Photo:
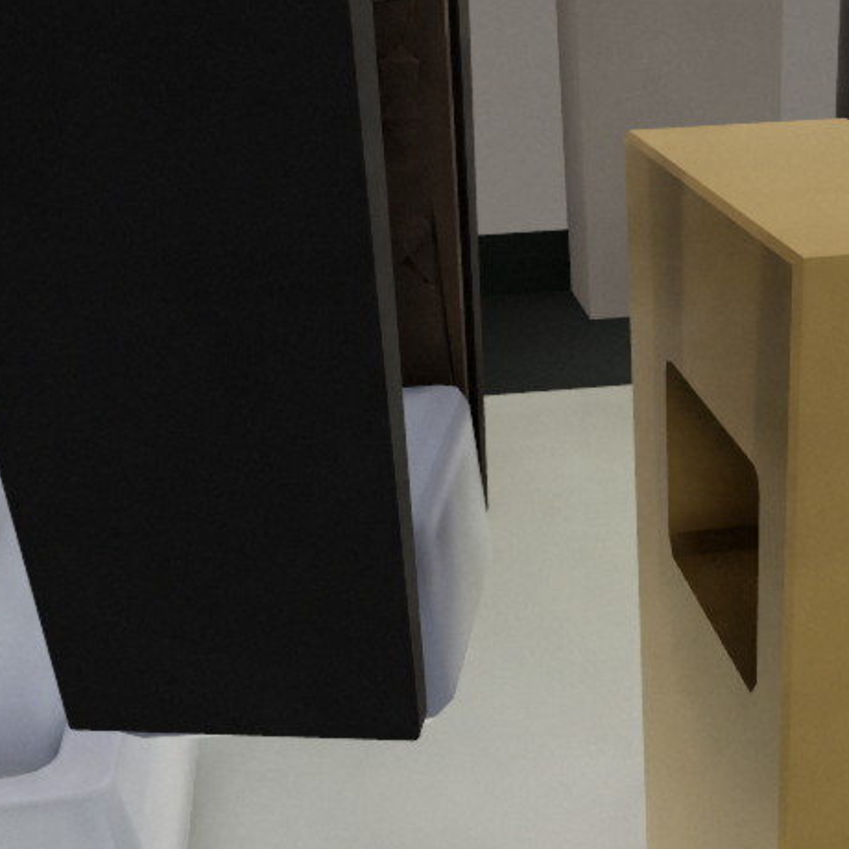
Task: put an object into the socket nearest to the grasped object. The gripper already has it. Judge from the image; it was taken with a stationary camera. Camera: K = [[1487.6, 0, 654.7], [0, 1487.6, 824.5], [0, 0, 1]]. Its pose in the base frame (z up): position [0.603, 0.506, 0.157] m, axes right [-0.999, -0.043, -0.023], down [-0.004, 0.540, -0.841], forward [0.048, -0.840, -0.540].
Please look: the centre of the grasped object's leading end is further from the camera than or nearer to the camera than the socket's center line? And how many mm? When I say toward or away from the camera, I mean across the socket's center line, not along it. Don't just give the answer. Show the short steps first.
Leading end at (461,542), socket at (707,517)
Gap along the axis ≈ 22.0 mm
Pushed straight in, it lands at (719,517)
Its miss has a component of 11.3 px nearer to the camera
Scale that way ≈ 2.54 px/mm
Offset = 11.3 / 2.54 = 4.4 mm
Answer: nearer, 4.4 mm
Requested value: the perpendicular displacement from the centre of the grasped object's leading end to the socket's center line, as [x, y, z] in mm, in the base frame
[1.0, -4.1, -1.5]
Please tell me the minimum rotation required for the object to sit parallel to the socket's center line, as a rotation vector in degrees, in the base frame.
[1, -3, 14]
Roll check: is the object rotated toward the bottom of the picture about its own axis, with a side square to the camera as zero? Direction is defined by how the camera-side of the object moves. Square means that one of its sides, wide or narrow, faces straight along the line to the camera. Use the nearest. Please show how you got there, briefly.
Across its leading end, its midline runs from (444,443) to (477,634)
Square to the camera, that would run from (452,436) to (471,646)
So it's rolled about 24° toward the bottom of the picture
Answer: yes
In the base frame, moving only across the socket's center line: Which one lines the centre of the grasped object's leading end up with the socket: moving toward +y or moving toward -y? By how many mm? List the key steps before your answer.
Move toward the bottom of the picture ≈ -0.1 mm, along [-0.09, 0.36, -0.93]
Move further from the camera ≈ 4.5 mm, along [0.23, -0.90, -0.37]
y: -0.1 × 0.36 + 4.5 × -0.9 = -4.1 mm
Answer: -y, 4.1 mm
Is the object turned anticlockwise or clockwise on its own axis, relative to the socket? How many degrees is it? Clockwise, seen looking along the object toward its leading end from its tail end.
clockwise, 2 degrees
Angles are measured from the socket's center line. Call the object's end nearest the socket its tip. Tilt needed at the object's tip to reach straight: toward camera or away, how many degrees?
Away, 14°
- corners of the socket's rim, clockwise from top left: (665,353), (759,472), (756,703), (668,550)
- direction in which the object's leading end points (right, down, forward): [1.00, -0.05, -0.07]
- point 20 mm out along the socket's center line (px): (482,539)
